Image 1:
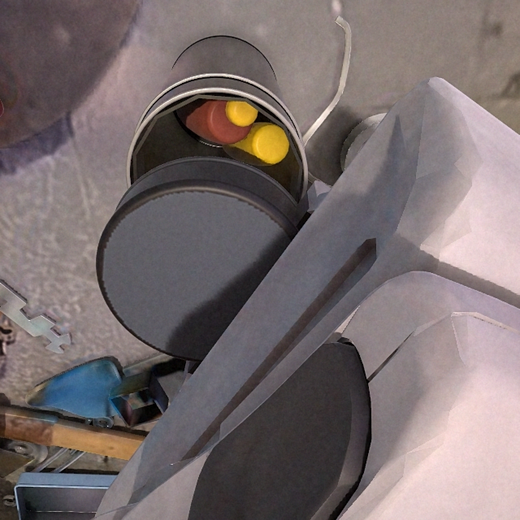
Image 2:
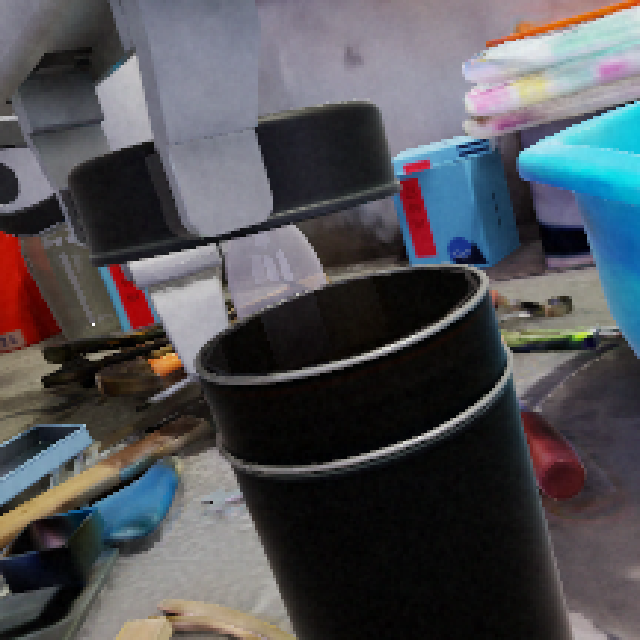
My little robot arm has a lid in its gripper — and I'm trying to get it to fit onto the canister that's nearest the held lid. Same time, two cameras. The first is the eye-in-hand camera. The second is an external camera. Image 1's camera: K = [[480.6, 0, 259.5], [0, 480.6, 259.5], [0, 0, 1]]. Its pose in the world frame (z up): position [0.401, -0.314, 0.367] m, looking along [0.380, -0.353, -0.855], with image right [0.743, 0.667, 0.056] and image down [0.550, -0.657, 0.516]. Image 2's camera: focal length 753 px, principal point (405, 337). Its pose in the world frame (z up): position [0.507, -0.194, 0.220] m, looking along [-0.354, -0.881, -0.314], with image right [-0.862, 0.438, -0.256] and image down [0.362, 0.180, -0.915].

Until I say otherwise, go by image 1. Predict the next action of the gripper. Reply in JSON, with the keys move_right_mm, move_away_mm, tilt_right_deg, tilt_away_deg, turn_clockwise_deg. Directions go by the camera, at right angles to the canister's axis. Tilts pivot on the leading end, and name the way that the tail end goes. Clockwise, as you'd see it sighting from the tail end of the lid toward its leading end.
{"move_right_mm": 1.1, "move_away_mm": -20.4, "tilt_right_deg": 5, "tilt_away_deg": -1, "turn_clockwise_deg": 0}
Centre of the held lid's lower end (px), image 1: (211, 252)
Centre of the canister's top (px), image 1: (217, 182)
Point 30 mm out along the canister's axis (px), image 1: (216, 211)
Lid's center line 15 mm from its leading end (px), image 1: (206, 272)
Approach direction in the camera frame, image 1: [-0.06, -0.52, 0.85]
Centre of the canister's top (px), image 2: (340, 312)
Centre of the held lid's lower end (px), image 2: (251, 225)
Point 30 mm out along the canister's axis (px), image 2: (306, 202)
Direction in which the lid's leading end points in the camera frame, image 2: [0.22, 0.95, 0.23]
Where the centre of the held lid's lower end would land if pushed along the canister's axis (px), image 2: (282, 317)
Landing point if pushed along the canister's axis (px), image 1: (213, 223)
